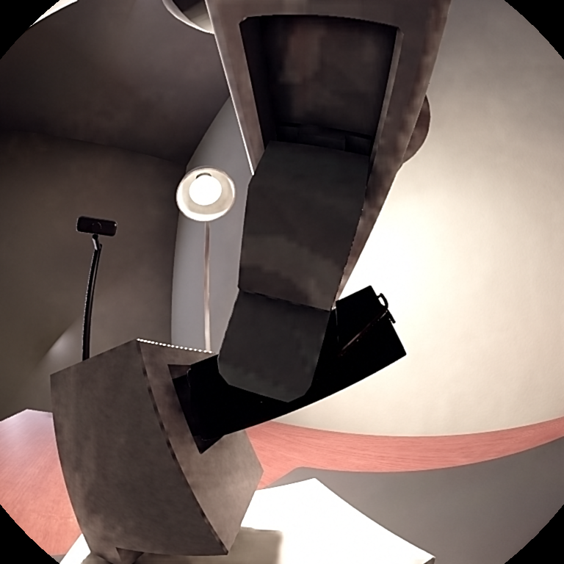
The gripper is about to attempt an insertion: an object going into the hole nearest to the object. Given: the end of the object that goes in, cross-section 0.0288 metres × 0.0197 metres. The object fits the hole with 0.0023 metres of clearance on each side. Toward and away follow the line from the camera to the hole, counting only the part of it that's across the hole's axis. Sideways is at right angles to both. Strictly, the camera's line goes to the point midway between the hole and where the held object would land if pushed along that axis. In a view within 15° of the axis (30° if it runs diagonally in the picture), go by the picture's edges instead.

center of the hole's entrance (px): [207, 401]
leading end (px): [209, 401]
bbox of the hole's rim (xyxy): [167, 364, 236, 454]
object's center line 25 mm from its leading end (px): [285, 373]
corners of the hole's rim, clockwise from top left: [167, 364], [213, 365], [236, 425], [200, 454]
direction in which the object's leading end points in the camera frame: [-0.92, 0.40, -0.05]
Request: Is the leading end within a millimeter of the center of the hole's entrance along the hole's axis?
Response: yes
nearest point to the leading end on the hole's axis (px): [209, 401]
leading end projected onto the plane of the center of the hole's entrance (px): [208, 402]
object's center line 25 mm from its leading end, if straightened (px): [285, 375]
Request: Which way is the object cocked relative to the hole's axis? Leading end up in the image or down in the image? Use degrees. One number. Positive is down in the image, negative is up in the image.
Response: 1
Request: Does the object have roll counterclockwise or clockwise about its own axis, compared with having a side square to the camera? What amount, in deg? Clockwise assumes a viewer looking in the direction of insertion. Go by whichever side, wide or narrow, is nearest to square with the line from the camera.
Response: 1° clockwise
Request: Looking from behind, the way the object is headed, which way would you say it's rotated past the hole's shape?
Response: Clockwise.
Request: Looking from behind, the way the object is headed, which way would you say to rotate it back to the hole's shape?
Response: Counterclockwise.
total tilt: 1°
